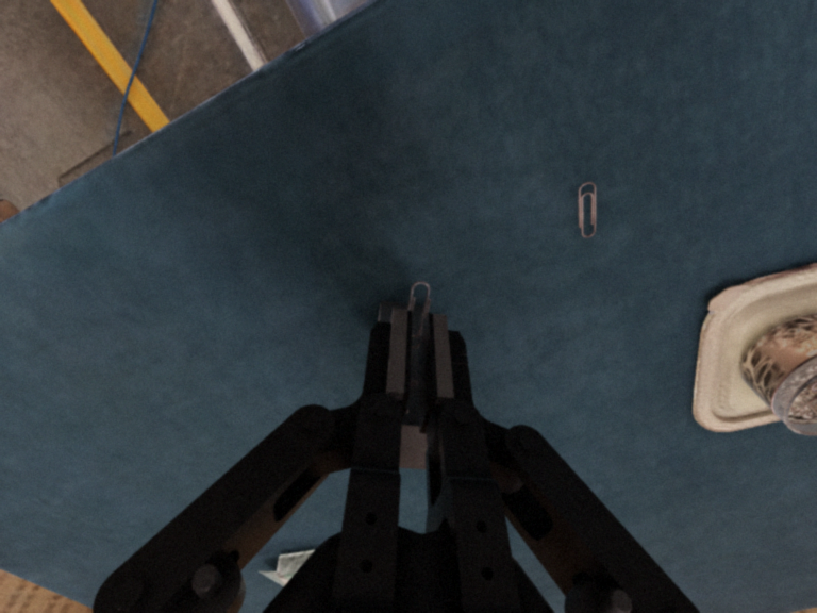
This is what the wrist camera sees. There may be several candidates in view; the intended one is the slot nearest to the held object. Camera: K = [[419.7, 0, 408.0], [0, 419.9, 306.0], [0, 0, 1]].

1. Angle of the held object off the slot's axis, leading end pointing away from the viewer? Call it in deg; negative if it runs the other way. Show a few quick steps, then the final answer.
Leading end at (411, 348)
20 mm back along its center line: (419, 302)
If it were straight, that would be at (421, 306)
The difference has a component of 4.1 px away from the viewer
At about 1.48 px/mm, that's 4.1 / 1.48 = 2.8 mm
Its tail end leans asin(2.8 / 20) = 8° that way, so its leading end points toward the viewer
Answer: -8
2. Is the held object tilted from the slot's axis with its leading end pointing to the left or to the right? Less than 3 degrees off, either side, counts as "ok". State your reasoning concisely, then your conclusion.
Leading end at (411, 348)
20 mm back along its center line: (419, 302)
If it were straight, that would be at (421, 306)
The difference has a component of 2.3 px to the left
At about 2.77 px/mm, that's 2.3 / 2.77 = 0.8 mm
Its tail end leans asin(0.8 / 20) = 2° that way, so its leading end points to the right
Answer: ok
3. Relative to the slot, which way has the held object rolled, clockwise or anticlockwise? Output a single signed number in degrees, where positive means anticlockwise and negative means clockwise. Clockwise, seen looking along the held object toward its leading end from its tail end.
1
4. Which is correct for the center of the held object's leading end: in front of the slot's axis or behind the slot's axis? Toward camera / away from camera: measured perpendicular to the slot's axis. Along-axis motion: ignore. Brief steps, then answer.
Leading end at (411, 348), slot at (404, 381)
Gap along the axis ≈ 19.5 mm
Pushed straight in, it lands at (403, 385)
Its miss has a component of 3.5 px toward the viewer
Scale that way ≈ 1.69 px/mm
Offset = 3.5 / 1.69 = 2.1 mm
Answer: in front
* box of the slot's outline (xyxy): [391, 377, 416, 386]
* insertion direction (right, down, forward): [-0.17, 0.82, 0.54]
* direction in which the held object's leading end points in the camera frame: [-0.15, 0.90, 0.42]
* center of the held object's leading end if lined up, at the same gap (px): (412, 345)
